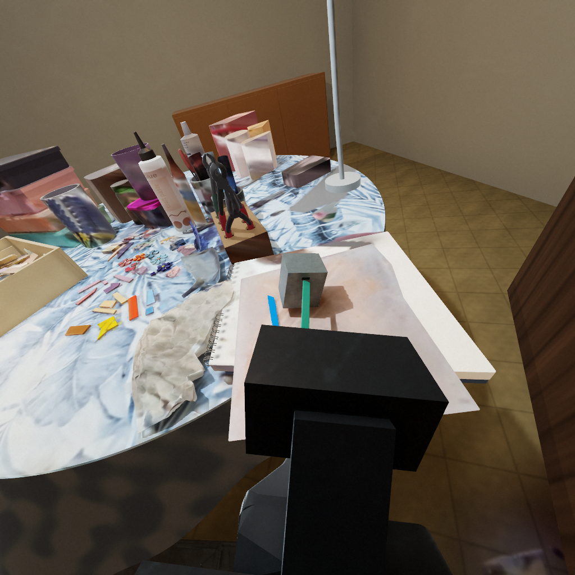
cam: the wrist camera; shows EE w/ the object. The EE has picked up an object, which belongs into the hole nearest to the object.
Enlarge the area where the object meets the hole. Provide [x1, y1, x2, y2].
[260, 240, 360, 340]
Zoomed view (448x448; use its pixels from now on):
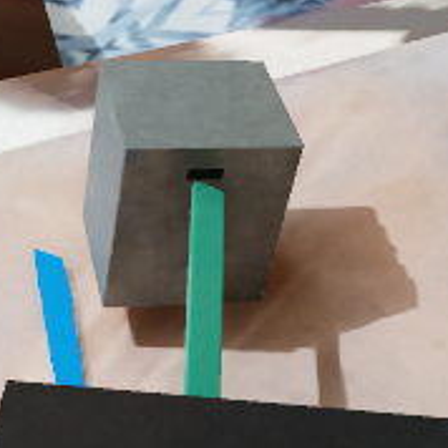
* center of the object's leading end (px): (208, 188)
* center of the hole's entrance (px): (205, 174)
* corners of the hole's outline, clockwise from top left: (188, 169), (224, 168), (222, 179), (186, 180)
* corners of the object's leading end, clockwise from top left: (195, 179), (225, 190), (221, 196), (191, 186)
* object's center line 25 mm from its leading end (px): (206, 250)
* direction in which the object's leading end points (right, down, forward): [0.08, -0.66, 0.75]
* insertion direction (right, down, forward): [-0.17, -0.65, 0.74]
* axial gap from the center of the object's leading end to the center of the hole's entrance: 4 mm
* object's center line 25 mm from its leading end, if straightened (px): (230, 250)

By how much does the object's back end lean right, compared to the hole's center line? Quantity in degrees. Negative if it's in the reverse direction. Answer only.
-13.6

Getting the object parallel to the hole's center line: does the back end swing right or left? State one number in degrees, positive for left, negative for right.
-13.6

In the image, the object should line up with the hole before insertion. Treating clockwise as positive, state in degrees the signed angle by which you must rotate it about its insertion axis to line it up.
-14.7°

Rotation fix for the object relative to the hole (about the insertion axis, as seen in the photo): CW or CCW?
CCW

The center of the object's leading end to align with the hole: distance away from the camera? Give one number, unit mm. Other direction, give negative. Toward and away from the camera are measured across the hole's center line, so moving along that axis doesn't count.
-2

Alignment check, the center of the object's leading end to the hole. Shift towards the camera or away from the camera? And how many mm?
2 mm towards
